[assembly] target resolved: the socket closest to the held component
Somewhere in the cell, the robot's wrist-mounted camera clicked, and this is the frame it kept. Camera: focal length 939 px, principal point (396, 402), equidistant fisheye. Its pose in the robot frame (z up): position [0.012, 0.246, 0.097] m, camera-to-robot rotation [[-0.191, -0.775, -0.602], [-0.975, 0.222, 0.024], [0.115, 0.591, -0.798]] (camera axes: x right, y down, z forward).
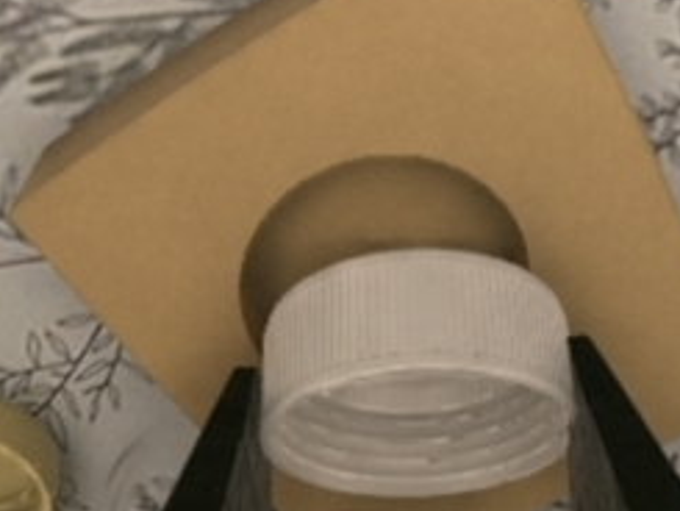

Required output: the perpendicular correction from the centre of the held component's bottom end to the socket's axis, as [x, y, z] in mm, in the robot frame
[1.4, 2.7, 0.0]
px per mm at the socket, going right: 7.1
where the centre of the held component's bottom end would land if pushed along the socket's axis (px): (407, 295)
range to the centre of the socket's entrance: 13.2 cm
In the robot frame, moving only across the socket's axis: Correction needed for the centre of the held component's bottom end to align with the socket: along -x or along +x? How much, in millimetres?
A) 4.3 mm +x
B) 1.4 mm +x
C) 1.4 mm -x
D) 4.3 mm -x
B
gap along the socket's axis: 8.8 mm
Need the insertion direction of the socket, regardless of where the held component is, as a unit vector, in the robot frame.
[0.00, 0.00, -1.00]
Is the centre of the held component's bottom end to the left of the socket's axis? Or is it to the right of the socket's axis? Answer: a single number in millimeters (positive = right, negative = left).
+2.7
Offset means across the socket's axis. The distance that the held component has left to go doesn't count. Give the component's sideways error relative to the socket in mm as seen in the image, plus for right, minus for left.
+2.7 mm
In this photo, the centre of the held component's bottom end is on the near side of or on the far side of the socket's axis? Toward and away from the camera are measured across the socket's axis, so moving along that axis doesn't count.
far side
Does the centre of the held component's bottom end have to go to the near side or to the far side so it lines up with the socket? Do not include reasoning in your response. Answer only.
near side
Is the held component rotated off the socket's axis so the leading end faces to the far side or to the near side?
near side
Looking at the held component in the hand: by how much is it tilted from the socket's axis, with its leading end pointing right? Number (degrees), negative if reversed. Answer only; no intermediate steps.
+9
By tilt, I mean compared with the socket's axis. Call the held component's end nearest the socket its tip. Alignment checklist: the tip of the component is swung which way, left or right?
right
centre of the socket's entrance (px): (386, 291)
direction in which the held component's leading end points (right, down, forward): [-0.04, -0.90, 0.43]
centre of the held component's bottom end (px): (415, 328)
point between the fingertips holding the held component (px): (421, 438)
